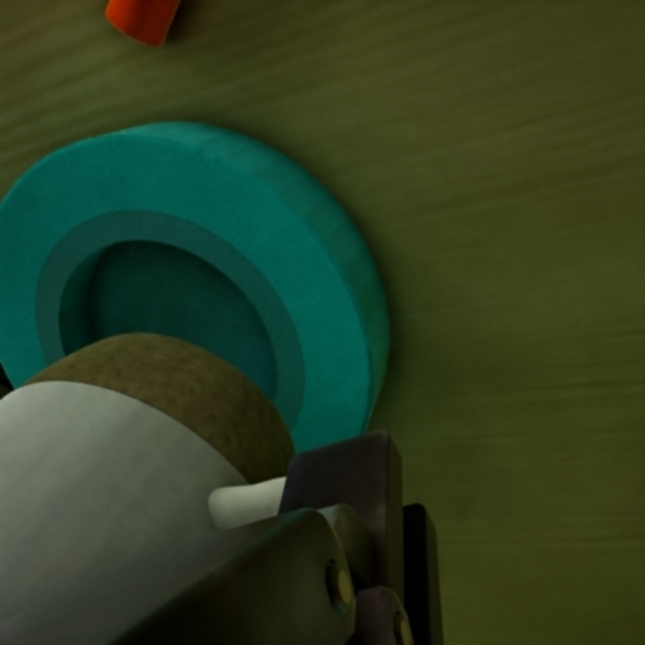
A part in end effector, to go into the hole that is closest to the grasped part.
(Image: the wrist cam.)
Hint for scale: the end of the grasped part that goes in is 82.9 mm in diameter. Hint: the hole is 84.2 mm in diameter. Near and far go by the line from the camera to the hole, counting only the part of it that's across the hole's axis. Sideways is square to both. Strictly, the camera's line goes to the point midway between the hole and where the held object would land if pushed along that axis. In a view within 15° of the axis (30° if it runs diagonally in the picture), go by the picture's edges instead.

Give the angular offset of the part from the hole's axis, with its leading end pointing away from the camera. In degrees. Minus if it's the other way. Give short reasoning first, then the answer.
If it were straight, the part would be seen about 46° from end-on
It's seen about 53° from end-on
Its back end leans 53 - 46 = 7° farther from the camera, so its leading end points closer to the camera
Answer: -7
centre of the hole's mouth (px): (163, 355)
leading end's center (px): (184, 431)
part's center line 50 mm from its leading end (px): (84, 570)
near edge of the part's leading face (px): (248, 372)
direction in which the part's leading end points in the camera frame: [0.30, -0.53, 0.79]
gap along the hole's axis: 27.6 mm
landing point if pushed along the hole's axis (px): (221, 385)
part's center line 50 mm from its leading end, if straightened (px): (84, 552)
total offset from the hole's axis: 23.1 mm
